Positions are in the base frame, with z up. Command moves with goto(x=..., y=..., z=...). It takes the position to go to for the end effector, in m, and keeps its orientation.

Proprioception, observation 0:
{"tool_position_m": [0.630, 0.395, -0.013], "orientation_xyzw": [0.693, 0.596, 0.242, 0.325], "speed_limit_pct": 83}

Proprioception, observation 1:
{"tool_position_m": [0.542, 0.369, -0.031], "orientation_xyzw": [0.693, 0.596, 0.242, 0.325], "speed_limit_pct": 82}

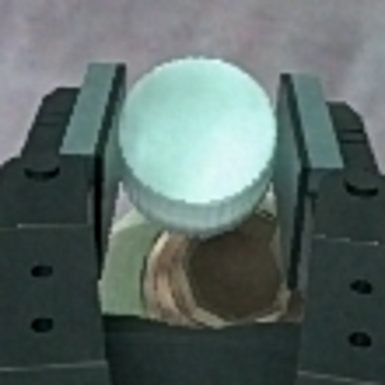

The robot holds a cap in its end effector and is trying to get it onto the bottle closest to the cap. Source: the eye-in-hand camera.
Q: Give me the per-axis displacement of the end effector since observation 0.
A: [-0.088, -0.026, -0.018]

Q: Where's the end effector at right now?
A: [0.542, 0.369, -0.031]

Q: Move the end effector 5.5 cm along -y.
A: goto(x=0.542, y=0.314, z=-0.031)

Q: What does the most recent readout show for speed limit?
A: 82%
